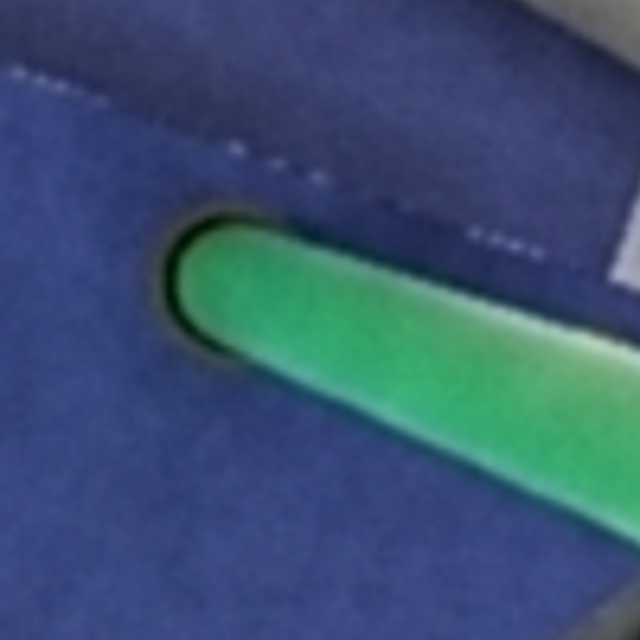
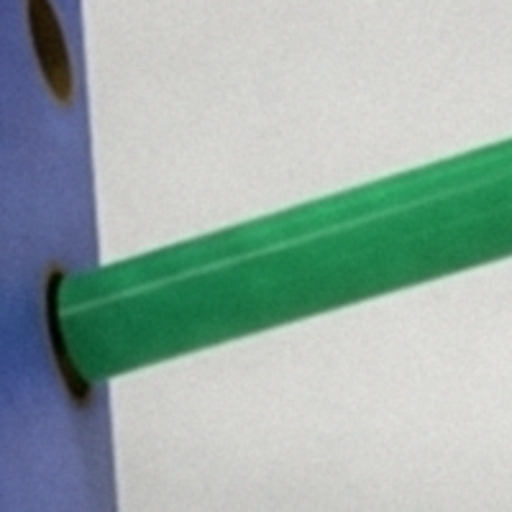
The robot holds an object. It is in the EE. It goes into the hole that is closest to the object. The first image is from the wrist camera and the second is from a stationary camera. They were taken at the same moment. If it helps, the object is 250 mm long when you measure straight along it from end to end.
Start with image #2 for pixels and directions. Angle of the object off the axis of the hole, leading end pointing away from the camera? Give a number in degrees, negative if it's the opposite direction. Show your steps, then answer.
If it were straight, the object would be seen about 73° from end-on
It's seen about 69° from end-on
Its back end leans 73 - 69 = 4° closer to the camera, so its leading end points farther from the camera
Final answer: 4

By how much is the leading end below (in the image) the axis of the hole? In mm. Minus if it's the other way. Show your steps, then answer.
Leading end at (81, 330), hole at (68, 335)
Gap along the axis ≈ 1.1 mm
Pushed straight in, it lands at (68, 333)
Its miss has a component of 2.0 px up in the image
Scale that way ≈ 13.18 px/mm
Offset = 2.0 / 13.18 = 0.2 mm
Final answer: -0.2

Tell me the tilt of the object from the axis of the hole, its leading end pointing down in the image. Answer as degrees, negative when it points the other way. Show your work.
Leading end at (81, 330)
30 mm back along its center line: (451, 221)
If it were straight, that would be at (462, 239)
The difference has a component of 20.0 px up in the image
At about 13.71 px/mm, that's 20.0 / 13.71 = 1.5 mm
Its back end leans asin(1.5 / 30) = 3° that way, so its leading end points down in the image
Final answer: 3
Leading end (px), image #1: (238, 285)
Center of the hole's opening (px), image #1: (236, 285)
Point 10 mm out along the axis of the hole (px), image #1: (275, 286)
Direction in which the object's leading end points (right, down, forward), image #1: [-0.30, 0.04, 0.95]
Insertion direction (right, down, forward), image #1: [-0.33, 0.12, 0.94]
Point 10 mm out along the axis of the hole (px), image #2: (192, 305)
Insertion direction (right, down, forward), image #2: [-0.96, 0.21, 0.21]
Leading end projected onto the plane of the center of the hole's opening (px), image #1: (234, 285)
